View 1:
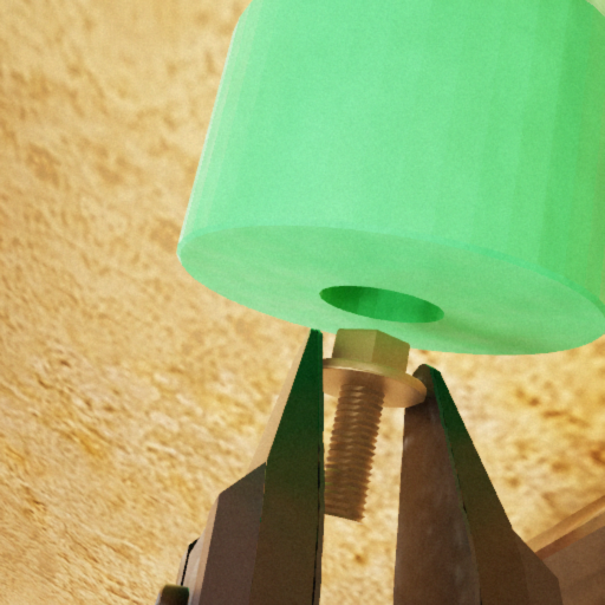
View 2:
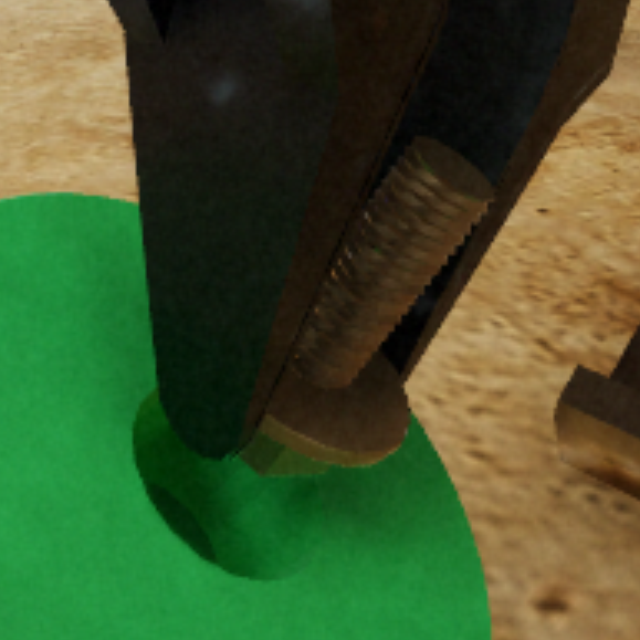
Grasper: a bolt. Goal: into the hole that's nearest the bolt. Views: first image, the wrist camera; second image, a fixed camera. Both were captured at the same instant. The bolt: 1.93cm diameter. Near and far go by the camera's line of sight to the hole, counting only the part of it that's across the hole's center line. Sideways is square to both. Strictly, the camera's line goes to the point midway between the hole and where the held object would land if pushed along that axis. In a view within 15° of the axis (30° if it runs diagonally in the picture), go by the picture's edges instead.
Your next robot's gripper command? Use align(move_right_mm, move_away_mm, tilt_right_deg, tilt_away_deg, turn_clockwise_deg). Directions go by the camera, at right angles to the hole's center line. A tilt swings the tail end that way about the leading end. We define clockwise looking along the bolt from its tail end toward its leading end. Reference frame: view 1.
align(0.5, 1.7, 0, 9, 0)
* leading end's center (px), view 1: (371, 341)
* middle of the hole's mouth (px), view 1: (380, 305)
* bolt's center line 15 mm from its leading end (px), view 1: (354, 433)
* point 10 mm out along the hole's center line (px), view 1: (370, 364)
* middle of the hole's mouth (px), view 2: (233, 475)
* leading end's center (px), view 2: (262, 424)
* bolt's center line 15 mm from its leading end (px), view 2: (358, 295)
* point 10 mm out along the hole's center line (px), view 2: (303, 414)
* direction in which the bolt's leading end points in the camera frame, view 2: [-0.48, 0.65, 0.59]
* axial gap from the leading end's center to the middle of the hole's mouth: 6.6 mm
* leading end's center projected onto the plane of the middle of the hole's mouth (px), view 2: (217, 464)
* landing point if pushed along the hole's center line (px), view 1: (378, 302)

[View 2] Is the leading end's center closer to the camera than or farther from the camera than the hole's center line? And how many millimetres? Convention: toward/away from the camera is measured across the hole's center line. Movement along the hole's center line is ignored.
0.6 mm closer

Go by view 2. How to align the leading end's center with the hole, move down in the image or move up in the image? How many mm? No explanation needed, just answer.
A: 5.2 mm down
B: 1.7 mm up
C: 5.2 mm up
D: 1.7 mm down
D

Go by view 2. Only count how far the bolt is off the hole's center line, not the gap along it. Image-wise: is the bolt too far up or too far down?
Too far up
